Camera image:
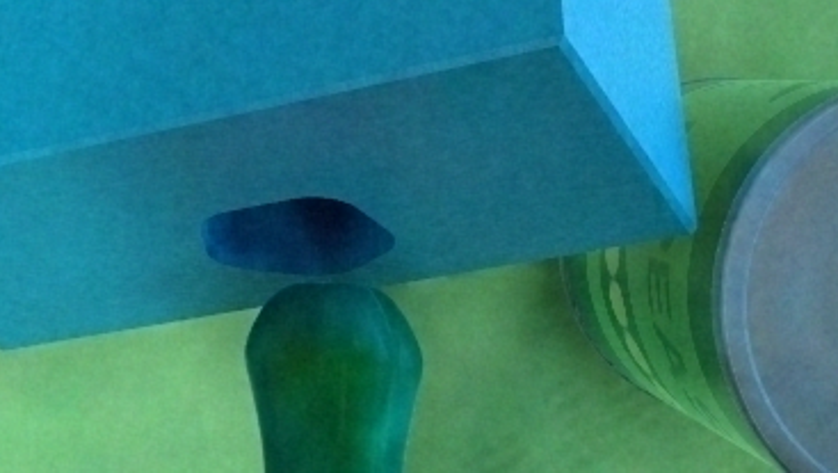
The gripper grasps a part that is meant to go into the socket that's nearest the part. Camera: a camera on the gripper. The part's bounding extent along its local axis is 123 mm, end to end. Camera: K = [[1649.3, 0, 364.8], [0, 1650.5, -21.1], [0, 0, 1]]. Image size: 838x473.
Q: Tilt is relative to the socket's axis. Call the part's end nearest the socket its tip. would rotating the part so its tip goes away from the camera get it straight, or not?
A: yes
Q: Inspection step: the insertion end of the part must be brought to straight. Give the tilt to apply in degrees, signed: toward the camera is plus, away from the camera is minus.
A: -12°
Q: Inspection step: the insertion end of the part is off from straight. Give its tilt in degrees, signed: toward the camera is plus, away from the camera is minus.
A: 12°
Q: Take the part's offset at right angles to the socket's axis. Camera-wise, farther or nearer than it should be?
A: Farther
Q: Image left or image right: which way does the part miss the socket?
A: Image right
